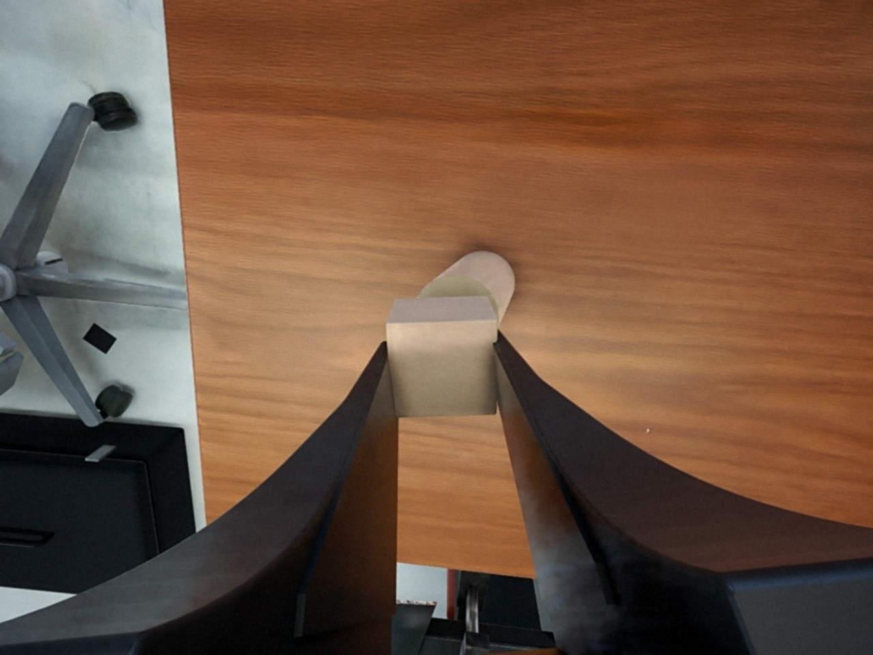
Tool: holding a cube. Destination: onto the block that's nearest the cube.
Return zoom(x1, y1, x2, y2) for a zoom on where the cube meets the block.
zoom(340, 230, 540, 430)
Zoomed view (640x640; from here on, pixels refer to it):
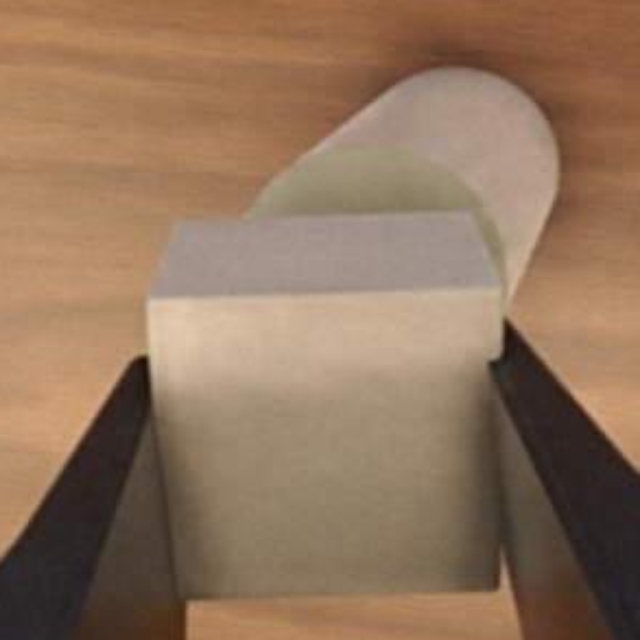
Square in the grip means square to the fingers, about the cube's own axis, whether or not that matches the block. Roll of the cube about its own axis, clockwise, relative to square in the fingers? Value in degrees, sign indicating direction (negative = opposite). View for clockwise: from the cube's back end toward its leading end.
5
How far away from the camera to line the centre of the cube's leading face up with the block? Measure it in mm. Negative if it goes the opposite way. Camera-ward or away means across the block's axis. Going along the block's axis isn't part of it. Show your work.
Leading end at (326,347), block at (369,282)
Gap along the axis ≈ 15.3 mm
Pushed straight on, it lands at (333,304)
Its miss has a component of 26.8 px away from the camera
Scale that way ≈ 8.48 px/mm
Offset = 26.8 / 8.48 = 3.2 mm
Final answer: -3.2
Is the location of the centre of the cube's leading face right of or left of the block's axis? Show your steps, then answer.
Leading end at (326,347), block at (369,282)
Gap along the axis ≈ 15.3 mm
Pushed straight on, it lands at (333,304)
Its miss has a component of 31.9 px left
Scale that way ≈ 8.86 px/mm
Offset = 31.9 / 8.86 = 3.6 mm
Final answer: Left
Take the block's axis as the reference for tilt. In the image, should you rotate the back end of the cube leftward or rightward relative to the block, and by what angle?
Leftward, 4°
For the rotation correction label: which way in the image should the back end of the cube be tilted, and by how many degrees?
Left, 4°
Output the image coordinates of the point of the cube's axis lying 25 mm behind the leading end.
(329,439)
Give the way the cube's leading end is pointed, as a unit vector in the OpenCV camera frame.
[0.00, -0.30, 0.95]
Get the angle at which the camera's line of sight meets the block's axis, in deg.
16°
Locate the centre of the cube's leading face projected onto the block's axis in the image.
(364,323)
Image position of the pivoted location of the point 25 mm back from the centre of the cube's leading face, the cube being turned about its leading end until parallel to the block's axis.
(310,438)
